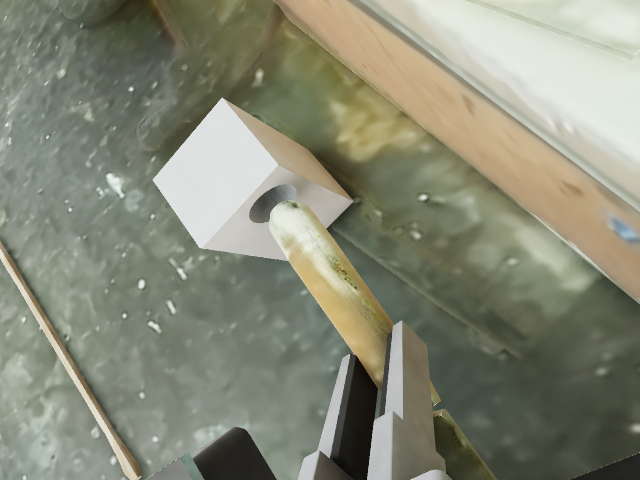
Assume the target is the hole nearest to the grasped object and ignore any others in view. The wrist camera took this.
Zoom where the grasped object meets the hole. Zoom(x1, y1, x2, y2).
zoom(220, 140, 430, 350)
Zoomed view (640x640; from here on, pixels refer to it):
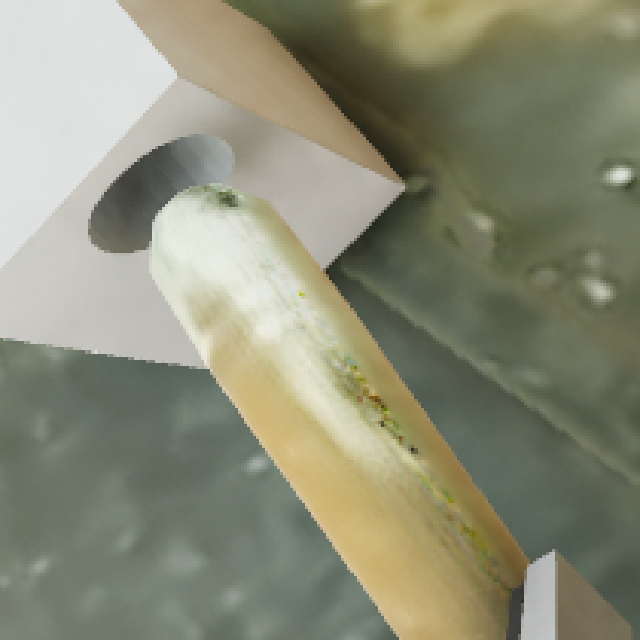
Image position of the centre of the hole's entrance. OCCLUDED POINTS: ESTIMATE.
[162, 195]
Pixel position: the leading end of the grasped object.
[191, 208]
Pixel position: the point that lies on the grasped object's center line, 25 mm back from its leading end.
[290, 350]
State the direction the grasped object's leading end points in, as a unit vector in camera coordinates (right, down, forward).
[-0.54, -0.75, 0.38]
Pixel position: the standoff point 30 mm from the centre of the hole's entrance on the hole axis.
[290, 356]
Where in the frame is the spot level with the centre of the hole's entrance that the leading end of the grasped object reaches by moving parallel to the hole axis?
[169, 181]
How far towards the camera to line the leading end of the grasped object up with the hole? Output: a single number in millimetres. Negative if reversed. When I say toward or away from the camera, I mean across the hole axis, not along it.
-2
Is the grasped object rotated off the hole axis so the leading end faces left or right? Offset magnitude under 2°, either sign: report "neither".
Right
